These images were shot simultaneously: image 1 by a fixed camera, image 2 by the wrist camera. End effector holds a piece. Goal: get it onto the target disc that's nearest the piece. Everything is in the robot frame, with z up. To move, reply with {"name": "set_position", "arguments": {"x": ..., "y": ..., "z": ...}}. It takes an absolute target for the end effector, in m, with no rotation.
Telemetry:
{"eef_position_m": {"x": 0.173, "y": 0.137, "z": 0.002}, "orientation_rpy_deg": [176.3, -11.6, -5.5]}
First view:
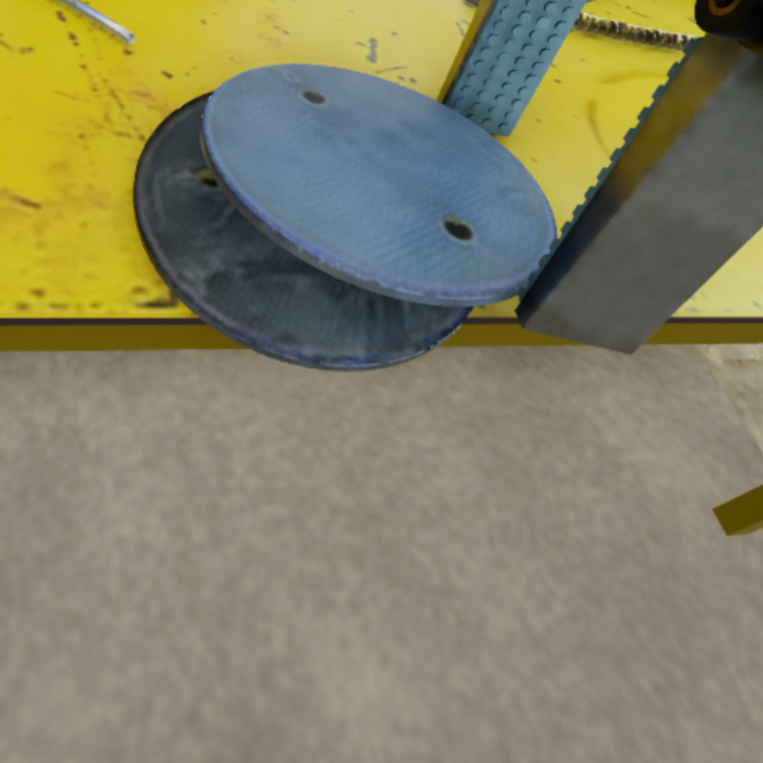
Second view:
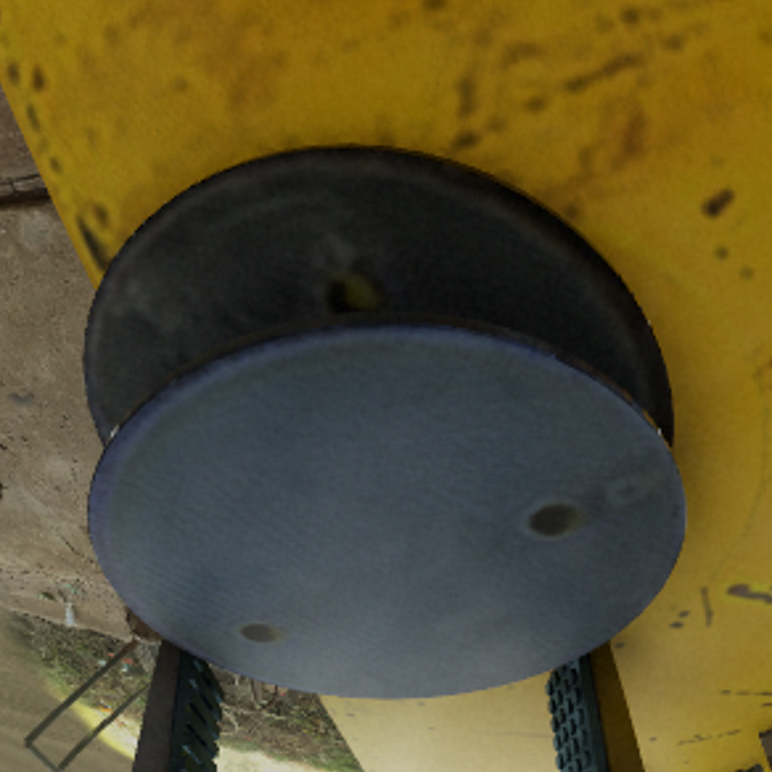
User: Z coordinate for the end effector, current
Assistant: 0.002 m
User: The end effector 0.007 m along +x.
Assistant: {"name": "set_position", "arguments": {"x": 0.180, "y": 0.137, "z": 0.002}}
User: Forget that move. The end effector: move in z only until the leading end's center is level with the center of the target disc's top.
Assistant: {"name": "set_position", "arguments": {"x": 0.173, "y": 0.137, "z": -0.007}}
